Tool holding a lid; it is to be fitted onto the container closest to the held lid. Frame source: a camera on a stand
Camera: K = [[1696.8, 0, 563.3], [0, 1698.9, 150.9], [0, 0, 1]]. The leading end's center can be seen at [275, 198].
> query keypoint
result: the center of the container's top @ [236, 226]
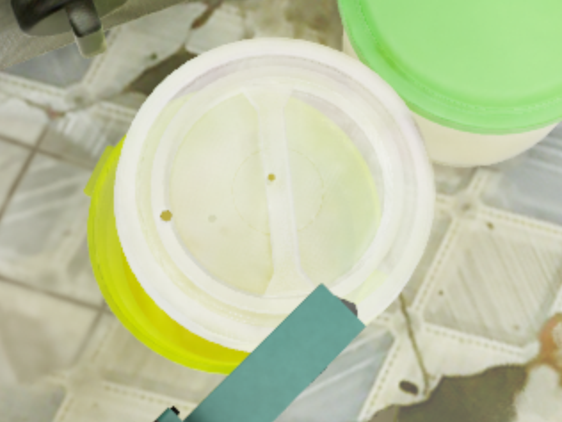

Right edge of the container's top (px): [381, 229]
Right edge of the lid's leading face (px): [430, 204]
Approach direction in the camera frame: [-0.16, 0.18, 0.97]
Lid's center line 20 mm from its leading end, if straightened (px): [275, 190]
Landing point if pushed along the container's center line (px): [275, 207]

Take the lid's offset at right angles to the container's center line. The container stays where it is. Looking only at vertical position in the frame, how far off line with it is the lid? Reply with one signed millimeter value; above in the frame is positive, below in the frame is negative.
+8.5 mm

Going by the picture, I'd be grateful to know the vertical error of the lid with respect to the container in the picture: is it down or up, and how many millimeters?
Up, 8.5 mm

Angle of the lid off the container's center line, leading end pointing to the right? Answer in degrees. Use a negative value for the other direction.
-4.8
